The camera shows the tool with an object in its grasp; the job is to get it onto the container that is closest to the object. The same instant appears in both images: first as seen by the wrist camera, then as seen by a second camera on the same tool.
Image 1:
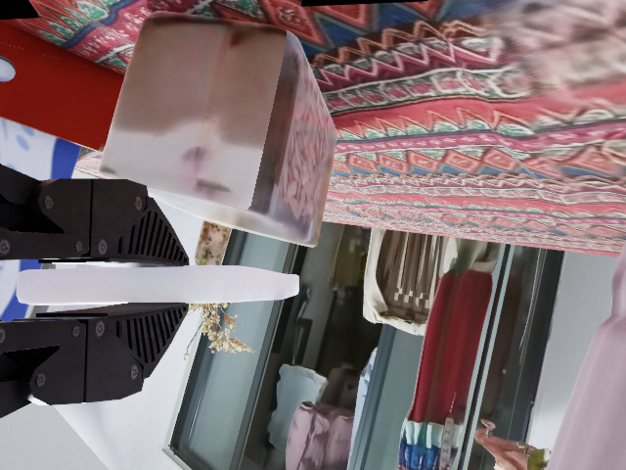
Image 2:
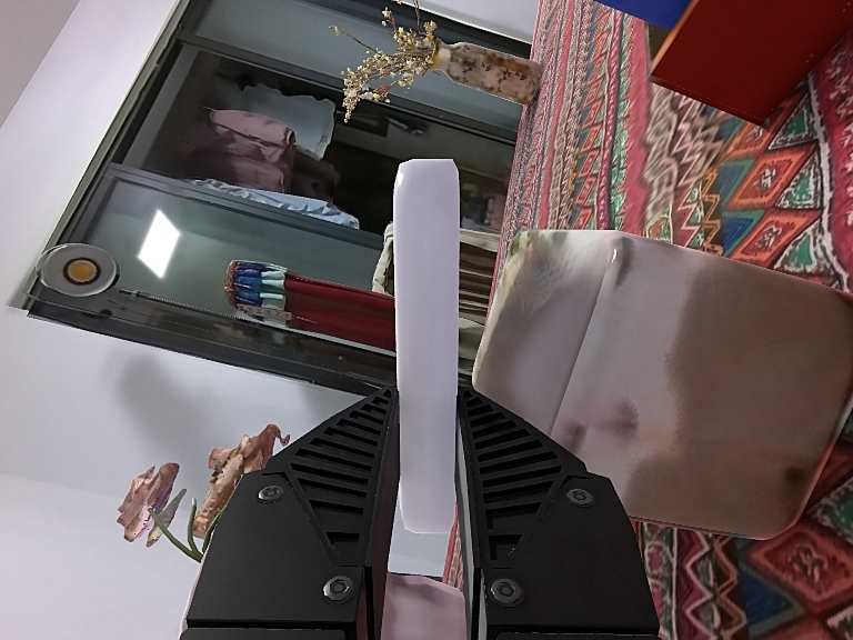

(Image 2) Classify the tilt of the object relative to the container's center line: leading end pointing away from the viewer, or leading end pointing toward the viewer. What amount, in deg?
toward, 5°

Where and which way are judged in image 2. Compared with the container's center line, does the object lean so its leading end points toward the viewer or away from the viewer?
toward

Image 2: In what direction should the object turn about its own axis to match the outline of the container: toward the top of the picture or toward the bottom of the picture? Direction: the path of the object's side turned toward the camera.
up

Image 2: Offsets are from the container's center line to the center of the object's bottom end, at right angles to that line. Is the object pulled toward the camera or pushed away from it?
pulled

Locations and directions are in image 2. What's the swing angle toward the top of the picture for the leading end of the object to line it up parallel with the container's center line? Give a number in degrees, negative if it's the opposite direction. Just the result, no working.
-15

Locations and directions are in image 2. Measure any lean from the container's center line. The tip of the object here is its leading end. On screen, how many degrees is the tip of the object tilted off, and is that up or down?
15°, up

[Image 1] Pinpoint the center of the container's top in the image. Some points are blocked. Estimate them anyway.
x=226, y=218

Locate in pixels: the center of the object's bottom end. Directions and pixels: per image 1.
x=181, y=270

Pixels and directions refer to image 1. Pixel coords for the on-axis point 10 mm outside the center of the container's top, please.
x=222, y=232

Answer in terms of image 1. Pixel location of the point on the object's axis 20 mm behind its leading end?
x=180, y=301

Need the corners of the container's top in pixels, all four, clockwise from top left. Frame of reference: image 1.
x=88, y=171, x=257, y=209, x=318, y=249, x=209, y=222

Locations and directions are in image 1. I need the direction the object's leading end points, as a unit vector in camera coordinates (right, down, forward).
[-0.02, -0.99, 0.11]

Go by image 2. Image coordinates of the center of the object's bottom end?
x=448, y=287

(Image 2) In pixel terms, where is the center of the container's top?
x=519, y=332

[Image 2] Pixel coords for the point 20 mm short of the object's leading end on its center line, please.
x=403, y=288

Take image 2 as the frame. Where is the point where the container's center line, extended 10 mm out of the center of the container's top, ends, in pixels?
x=500, y=327

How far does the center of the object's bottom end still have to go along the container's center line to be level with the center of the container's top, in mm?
41.7 mm

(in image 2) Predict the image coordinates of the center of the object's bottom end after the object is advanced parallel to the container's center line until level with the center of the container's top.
x=537, y=311

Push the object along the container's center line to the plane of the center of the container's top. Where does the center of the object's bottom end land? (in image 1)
x=199, y=209
